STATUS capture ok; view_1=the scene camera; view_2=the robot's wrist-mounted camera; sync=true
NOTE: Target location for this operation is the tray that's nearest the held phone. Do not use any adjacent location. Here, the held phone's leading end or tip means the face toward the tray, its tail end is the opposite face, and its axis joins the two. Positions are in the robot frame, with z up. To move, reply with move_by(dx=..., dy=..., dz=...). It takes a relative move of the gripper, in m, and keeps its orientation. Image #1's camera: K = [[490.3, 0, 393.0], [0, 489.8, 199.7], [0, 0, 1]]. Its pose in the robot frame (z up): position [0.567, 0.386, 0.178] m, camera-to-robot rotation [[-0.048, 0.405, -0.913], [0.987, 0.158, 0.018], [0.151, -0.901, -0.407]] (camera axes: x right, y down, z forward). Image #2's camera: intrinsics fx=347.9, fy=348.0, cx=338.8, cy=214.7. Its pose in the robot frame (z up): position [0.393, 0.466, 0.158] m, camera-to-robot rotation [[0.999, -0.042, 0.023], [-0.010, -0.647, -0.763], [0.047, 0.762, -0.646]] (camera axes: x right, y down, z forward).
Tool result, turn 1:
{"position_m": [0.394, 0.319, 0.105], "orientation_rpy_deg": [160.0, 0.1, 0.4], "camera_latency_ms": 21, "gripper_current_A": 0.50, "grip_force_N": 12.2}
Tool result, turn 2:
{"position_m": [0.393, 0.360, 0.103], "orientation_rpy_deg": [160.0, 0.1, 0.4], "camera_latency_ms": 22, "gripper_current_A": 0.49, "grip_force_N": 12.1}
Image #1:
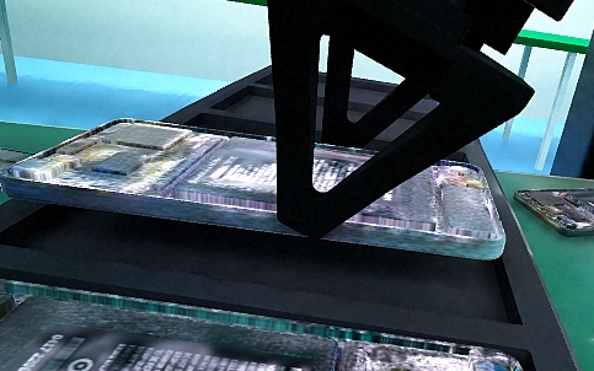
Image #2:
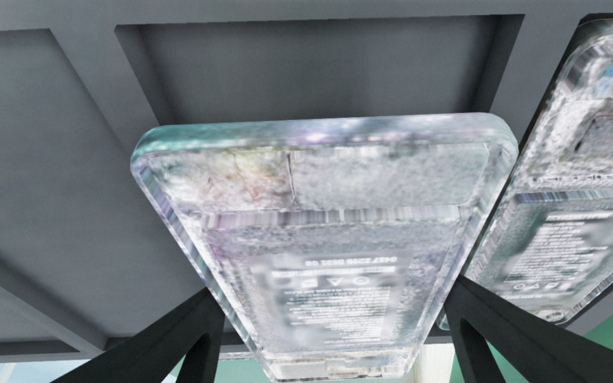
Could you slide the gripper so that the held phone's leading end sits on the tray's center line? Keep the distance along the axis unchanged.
move_by(dx=-0.001, dy=0.004, dz=0.000)

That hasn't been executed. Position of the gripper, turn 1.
[0.394, 0.319, 0.105]
